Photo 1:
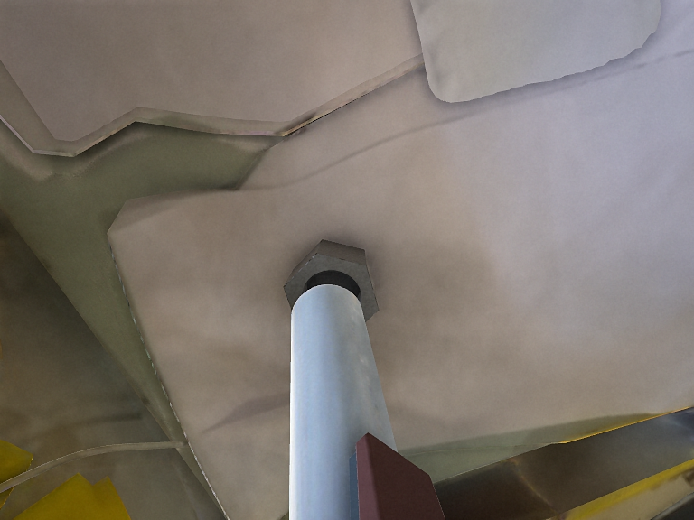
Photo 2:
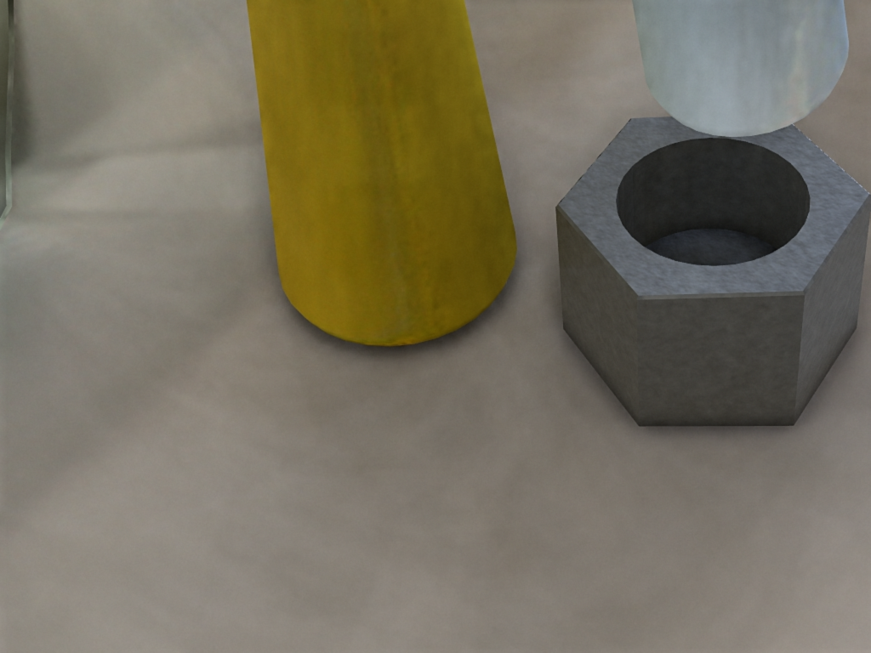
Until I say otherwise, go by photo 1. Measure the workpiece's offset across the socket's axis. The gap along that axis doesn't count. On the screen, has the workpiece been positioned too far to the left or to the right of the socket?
It has been positioned too far to the left.

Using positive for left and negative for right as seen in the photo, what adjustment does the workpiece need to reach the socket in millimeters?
-1.2 mm

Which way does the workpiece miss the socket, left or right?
left

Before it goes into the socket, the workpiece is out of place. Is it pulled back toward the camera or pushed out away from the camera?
Pulled back

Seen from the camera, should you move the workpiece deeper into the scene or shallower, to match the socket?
Deeper

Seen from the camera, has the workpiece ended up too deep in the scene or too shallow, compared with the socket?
Too shallow

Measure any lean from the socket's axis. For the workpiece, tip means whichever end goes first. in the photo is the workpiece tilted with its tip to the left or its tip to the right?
left

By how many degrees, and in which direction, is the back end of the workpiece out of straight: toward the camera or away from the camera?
5°, away from the camera
